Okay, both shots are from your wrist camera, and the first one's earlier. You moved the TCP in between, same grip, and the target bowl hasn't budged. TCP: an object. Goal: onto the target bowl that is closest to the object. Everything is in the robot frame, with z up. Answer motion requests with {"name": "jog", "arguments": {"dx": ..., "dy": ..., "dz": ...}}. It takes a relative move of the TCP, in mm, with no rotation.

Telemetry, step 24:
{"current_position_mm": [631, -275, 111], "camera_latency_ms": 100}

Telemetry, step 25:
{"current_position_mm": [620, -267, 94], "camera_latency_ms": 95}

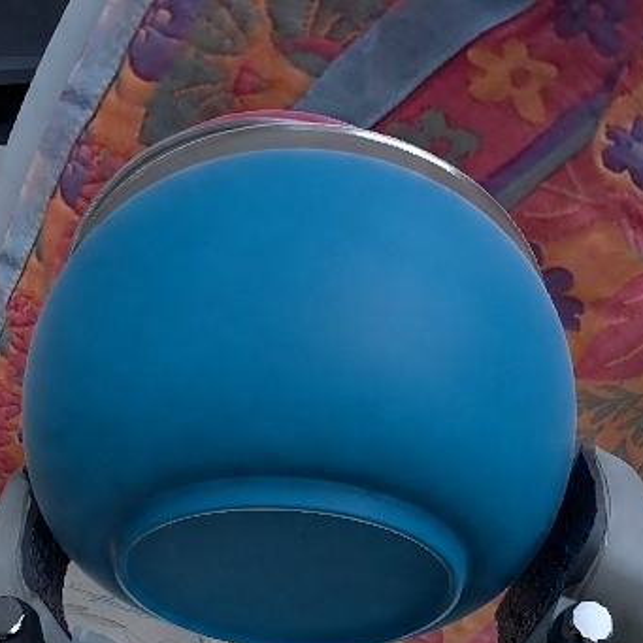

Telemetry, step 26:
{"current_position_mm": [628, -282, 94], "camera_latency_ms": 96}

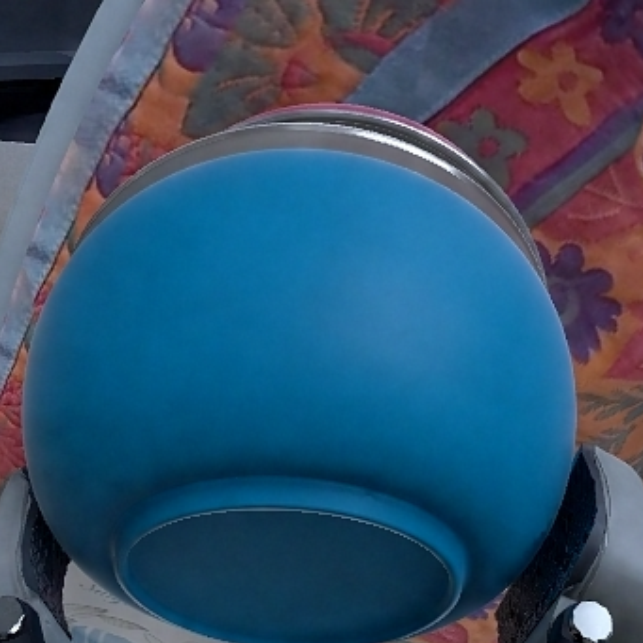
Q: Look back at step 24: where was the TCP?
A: [631, -275, 111]
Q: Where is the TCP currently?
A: [628, -282, 94]
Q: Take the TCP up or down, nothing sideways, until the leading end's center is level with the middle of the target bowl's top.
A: {"name": "jog", "arguments": {"dx": 0, "dy": 0, "dz": -14}}
